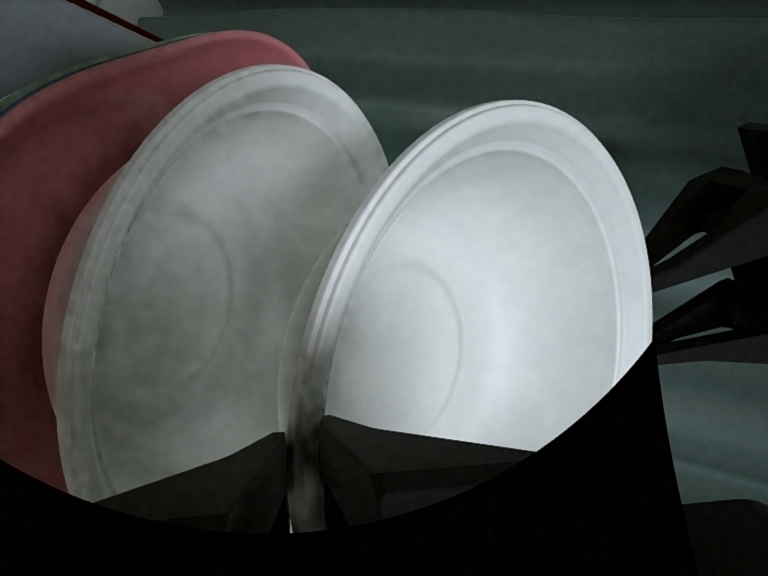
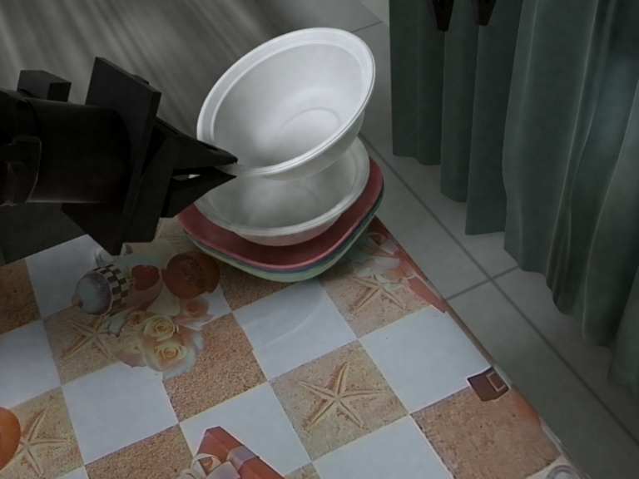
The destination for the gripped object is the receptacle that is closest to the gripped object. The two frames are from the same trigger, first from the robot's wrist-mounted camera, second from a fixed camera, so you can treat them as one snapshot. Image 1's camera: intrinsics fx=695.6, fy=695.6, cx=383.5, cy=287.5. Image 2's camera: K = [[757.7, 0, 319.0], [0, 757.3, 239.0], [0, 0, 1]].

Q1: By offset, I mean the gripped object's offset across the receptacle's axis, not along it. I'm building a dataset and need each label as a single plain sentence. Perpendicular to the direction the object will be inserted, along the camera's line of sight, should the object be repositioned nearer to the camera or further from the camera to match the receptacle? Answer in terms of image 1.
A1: It should be repositioned nearer to the camera.

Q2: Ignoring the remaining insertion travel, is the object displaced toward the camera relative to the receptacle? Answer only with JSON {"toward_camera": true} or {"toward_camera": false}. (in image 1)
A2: {"toward_camera": false}

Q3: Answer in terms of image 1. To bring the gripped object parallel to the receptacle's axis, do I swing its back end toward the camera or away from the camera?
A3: away

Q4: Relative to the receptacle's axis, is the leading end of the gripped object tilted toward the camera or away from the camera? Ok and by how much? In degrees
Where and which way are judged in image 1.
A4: 19 degrees away

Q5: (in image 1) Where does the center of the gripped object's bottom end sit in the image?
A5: (395, 357)

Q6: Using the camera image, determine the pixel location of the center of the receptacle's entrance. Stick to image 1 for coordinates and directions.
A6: (289, 334)

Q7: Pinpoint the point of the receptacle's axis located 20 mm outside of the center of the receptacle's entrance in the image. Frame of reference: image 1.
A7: (354, 350)

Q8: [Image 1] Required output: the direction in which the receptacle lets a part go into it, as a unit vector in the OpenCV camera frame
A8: [-0.88, -0.17, 0.44]

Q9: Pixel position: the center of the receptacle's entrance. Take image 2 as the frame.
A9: (278, 167)

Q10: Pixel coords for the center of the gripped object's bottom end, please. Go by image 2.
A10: (305, 136)

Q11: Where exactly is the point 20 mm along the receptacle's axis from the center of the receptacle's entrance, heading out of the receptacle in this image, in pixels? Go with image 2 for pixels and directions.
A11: (275, 146)

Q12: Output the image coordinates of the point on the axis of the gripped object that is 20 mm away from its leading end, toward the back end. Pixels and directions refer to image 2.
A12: (294, 118)

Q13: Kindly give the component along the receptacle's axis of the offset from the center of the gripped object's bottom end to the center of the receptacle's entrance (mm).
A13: 21

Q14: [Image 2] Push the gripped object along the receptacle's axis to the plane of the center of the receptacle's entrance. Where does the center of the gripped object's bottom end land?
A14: (308, 158)

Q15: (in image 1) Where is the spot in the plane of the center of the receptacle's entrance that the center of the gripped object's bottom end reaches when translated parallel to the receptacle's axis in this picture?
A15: (332, 342)

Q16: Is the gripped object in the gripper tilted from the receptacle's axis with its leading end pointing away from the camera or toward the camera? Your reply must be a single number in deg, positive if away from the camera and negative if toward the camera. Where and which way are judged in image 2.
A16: 5

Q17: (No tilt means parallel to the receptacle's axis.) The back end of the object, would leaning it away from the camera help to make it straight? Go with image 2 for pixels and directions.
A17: Yes

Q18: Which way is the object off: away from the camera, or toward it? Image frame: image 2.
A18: away
